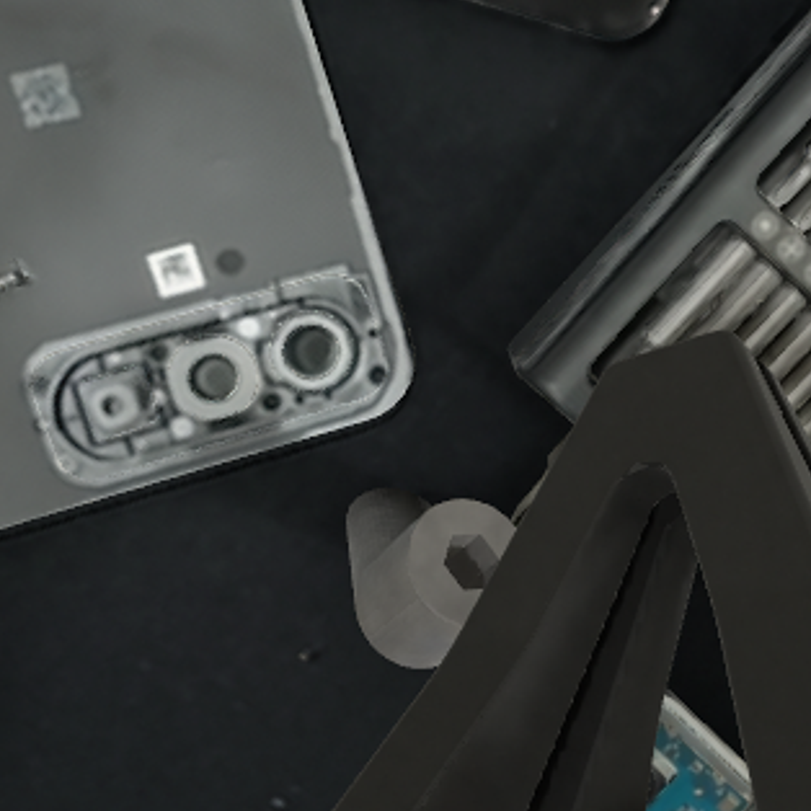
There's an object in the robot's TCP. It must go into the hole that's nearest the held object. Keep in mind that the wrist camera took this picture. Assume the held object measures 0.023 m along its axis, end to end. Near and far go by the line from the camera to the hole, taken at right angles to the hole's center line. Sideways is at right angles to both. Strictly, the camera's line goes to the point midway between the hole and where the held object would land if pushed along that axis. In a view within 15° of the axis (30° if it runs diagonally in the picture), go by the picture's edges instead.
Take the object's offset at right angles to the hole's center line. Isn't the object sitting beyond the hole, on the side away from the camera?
No
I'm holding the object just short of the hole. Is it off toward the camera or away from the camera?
It's off toward the camera.
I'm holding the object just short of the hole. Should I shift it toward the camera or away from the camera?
I should shift it away from the camera.
